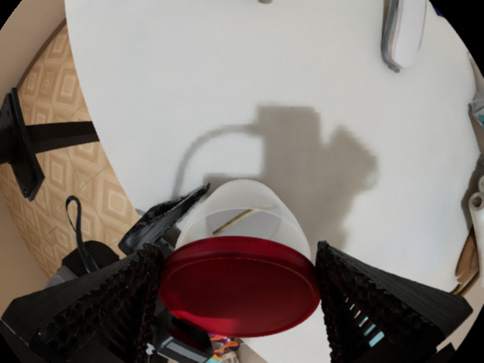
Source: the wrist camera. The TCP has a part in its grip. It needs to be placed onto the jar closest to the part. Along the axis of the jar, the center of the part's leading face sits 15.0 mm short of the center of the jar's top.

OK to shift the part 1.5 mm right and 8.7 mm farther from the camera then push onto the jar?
Not yet. That move goes the wrong way. Tilt the part's rear end 8° closer to the camera, pivoting on its leading end. Shift the part 1.5 mm right and 8.7 mm closer to the camera. Then slide it straight on.
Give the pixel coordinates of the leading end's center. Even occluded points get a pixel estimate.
(238, 295)
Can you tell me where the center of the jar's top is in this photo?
(242, 270)
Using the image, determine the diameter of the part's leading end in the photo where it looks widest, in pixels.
159 px
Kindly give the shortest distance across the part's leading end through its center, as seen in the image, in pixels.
92 px
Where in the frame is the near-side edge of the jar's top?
(244, 206)
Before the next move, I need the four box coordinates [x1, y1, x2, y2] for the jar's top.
[174, 207, 311, 311]
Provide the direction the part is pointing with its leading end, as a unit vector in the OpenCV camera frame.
[0.05, -0.39, 0.92]
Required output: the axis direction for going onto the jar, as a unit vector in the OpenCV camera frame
[0.02, -0.26, 0.96]
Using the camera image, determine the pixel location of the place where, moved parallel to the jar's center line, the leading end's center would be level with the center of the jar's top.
(239, 279)
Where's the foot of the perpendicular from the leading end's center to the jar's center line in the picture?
(241, 286)
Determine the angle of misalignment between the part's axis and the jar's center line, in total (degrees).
8°
